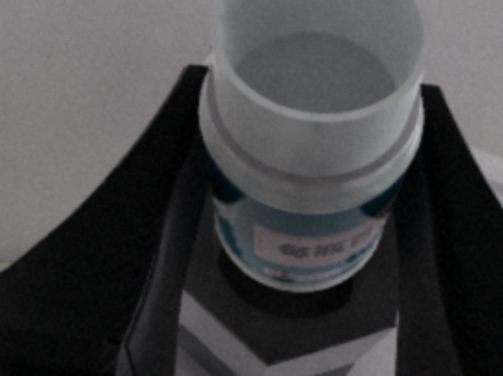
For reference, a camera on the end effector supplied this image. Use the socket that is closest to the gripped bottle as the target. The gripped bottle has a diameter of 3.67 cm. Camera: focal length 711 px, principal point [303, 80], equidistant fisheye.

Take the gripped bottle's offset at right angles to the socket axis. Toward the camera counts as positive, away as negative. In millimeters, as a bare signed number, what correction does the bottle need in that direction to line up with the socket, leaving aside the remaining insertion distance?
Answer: -3
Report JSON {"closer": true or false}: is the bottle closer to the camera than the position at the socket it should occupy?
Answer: {"closer": true}
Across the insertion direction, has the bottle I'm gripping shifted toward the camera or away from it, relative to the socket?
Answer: It has shifted toward the camera.
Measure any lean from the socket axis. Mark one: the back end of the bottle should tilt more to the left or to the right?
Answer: right
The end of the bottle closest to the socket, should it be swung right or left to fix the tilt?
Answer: It should be swung left.
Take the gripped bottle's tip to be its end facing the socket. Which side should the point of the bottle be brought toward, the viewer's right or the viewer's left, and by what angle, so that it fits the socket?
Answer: The viewer's left, 3°
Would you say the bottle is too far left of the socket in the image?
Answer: Yes
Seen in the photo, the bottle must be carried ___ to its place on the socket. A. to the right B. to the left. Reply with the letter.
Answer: A
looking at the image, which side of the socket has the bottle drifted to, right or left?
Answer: left
